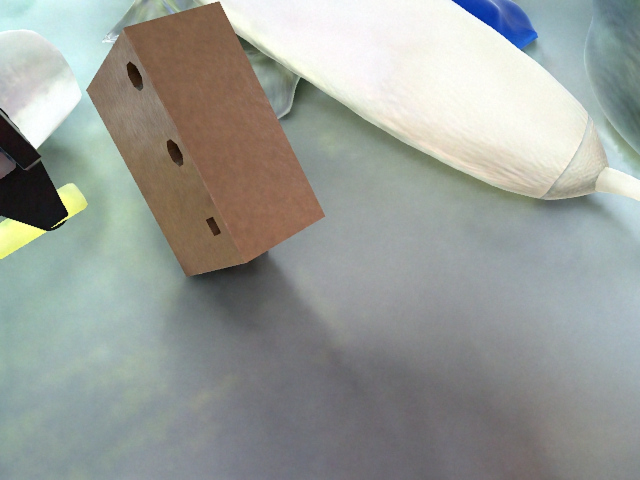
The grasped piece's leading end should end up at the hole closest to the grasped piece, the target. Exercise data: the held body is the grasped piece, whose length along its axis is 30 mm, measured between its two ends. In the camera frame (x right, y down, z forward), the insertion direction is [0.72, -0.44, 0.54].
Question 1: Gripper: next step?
Swing the grasped piece's back end 8 deg up in the image and 9 deg toward the camera, pivoting on its leading end. Then push it straight in.
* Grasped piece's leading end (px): [82, 192]
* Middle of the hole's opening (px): [174, 152]
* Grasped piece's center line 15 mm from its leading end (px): [34, 220]
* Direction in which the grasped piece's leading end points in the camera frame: [0.74, -0.56, 0.38]
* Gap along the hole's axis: 32.1 mm
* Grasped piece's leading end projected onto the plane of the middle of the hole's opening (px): [175, 152]
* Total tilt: 12 deg
